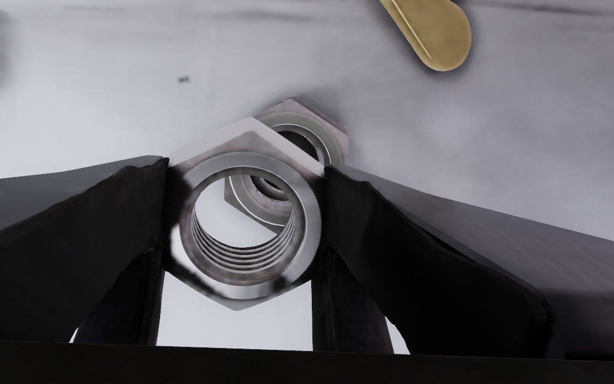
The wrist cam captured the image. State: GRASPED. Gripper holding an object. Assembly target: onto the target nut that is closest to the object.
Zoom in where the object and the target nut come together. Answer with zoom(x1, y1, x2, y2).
zoom(30, 24, 390, 384)
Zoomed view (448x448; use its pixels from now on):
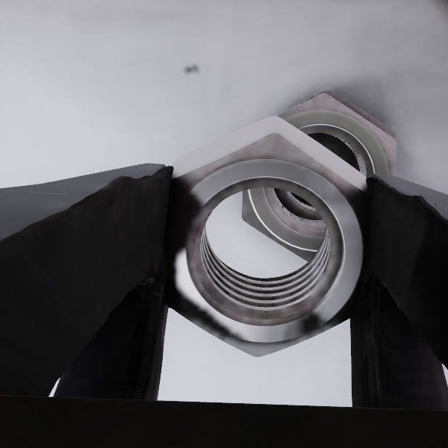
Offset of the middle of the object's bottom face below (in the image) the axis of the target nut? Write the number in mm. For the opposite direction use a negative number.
3.4
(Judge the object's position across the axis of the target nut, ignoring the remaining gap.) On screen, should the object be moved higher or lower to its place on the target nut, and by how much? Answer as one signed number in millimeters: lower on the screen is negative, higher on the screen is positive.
+3.4 mm
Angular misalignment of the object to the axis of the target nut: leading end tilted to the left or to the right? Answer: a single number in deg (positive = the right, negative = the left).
0.1
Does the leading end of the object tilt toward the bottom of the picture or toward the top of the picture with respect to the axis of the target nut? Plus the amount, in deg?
up, 12.1°
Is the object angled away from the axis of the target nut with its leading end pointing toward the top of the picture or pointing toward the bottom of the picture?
up
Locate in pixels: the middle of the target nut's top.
(318, 179)
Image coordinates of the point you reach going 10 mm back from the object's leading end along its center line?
(265, 247)
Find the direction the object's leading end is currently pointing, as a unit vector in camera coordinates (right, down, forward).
[-0.08, -0.29, 0.95]
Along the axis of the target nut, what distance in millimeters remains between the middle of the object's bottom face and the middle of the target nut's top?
Can't tell exactly from nearly end-on: probably 18 to 33 mm. A side view would settle it.
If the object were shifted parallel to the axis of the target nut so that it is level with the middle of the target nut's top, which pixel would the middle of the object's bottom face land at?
(266, 202)
